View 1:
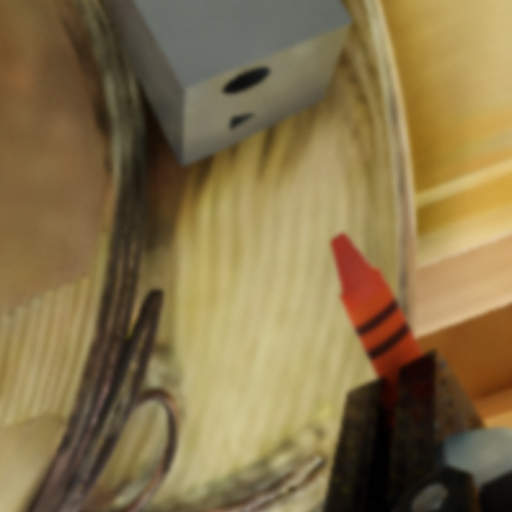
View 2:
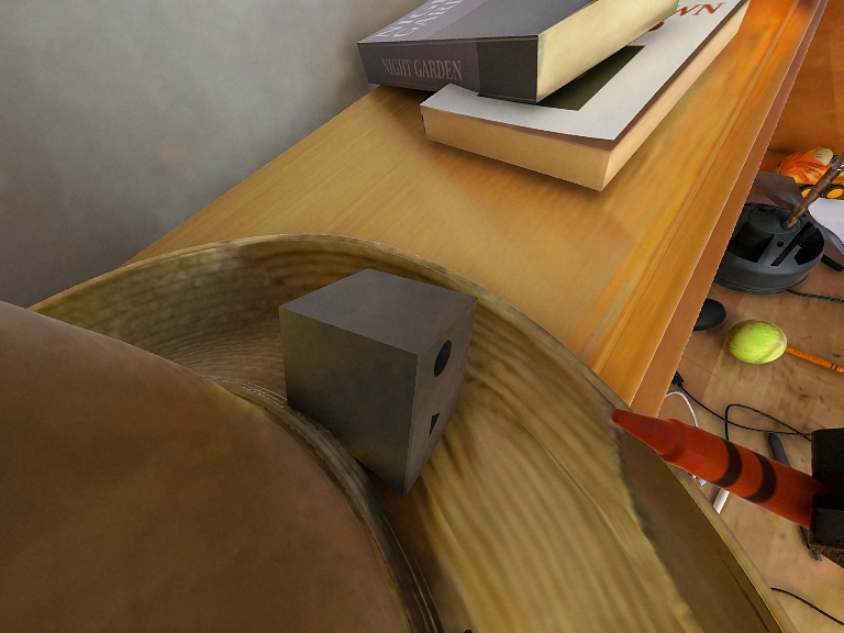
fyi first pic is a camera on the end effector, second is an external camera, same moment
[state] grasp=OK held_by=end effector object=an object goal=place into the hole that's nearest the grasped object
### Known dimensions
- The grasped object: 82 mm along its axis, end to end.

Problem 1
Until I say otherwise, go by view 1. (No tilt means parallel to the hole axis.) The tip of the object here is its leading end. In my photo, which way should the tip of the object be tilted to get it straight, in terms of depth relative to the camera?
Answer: Away from the camera
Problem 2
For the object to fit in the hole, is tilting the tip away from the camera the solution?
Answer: Yes
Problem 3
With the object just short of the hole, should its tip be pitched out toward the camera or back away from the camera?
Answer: Back away from the camera
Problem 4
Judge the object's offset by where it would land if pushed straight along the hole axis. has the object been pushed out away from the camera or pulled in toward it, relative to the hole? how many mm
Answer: pulled in toward the camera, 0.7 mm
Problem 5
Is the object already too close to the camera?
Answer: Yes
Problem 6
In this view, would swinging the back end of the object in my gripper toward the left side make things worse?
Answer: Yes
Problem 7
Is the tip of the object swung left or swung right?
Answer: It's swung right.
